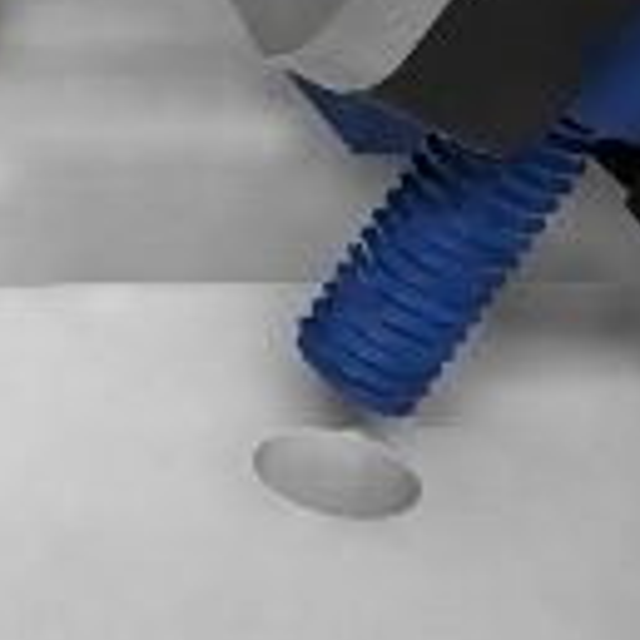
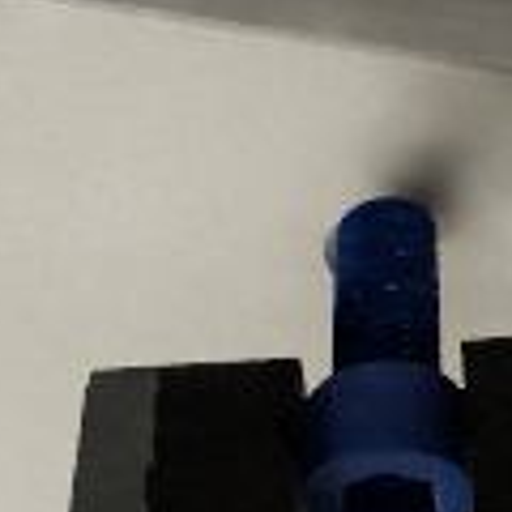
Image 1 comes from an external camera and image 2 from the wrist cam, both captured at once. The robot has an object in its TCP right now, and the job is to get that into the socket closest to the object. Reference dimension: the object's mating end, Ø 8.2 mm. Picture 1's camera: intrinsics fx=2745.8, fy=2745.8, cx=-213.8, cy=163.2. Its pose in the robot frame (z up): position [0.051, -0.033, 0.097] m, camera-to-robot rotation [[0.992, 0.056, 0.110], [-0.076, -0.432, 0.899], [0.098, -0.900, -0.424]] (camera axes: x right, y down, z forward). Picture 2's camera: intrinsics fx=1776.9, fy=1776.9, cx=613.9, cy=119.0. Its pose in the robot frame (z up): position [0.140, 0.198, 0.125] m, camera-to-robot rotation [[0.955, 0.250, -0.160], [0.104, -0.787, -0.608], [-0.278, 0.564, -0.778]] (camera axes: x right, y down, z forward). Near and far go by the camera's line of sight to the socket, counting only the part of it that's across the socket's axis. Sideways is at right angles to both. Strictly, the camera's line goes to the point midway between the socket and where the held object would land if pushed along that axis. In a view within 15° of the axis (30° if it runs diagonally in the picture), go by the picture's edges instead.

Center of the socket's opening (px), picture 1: (337, 471)
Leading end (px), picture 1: (352, 371)
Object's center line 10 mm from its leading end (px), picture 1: (449, 232)
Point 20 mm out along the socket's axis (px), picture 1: (407, 144)
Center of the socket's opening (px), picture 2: (372, 262)
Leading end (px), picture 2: (386, 230)
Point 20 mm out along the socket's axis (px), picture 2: (272, 426)
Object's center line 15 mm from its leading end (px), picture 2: (386, 365)
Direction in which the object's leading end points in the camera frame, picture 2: [-0.10, -0.63, 0.77]
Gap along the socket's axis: 2.6 mm
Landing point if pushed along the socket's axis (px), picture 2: (398, 210)
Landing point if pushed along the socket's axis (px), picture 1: (344, 411)

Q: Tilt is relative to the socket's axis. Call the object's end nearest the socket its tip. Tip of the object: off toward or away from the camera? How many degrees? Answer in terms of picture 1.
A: Toward, 7°

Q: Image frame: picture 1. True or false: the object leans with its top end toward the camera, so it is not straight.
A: False

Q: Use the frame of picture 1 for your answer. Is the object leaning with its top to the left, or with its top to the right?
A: Top to the right

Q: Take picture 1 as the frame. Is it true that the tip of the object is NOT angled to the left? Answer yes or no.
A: no

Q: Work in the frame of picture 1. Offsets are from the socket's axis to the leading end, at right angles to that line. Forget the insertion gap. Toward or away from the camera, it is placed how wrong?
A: Too far away from the camera

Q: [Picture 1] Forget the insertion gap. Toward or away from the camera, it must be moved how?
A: Toward the camera

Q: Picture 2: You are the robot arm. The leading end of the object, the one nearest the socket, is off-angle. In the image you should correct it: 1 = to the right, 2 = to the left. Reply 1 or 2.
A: 1

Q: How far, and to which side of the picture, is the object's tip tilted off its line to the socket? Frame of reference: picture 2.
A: 21° to the left
